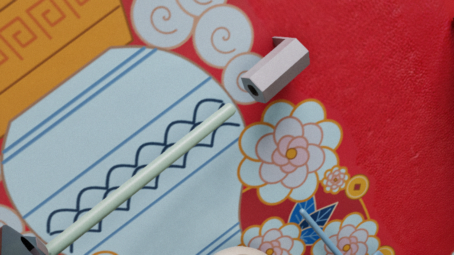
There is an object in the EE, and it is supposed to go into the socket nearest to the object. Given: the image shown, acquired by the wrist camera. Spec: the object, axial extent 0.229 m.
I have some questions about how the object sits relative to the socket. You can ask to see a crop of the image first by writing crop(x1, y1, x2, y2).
crop(190, 60, 290, 160)
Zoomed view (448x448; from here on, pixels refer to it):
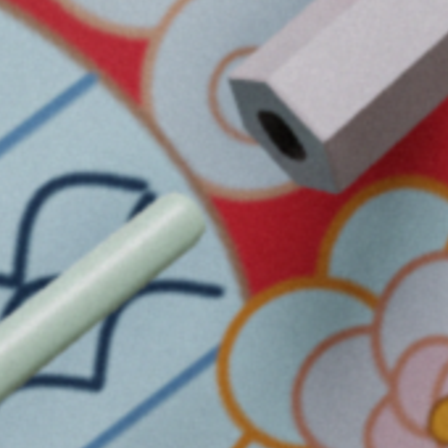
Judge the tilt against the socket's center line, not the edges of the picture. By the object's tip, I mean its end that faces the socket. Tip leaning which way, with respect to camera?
Away from the camera.
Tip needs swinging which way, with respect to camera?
Toward the camera.
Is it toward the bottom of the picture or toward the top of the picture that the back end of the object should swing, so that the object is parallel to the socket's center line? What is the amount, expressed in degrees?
Down, 2.5°
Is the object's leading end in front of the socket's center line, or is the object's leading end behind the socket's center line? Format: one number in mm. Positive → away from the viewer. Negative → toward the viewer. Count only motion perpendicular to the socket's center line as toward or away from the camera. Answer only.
0
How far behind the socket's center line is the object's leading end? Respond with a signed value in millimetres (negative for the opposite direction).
0
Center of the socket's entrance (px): [281, 135]
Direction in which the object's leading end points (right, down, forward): [0.74, -0.60, 0.32]
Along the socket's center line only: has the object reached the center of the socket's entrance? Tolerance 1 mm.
No
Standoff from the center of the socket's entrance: 13 mm
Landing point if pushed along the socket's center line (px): [279, 133]
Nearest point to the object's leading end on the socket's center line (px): [196, 210]
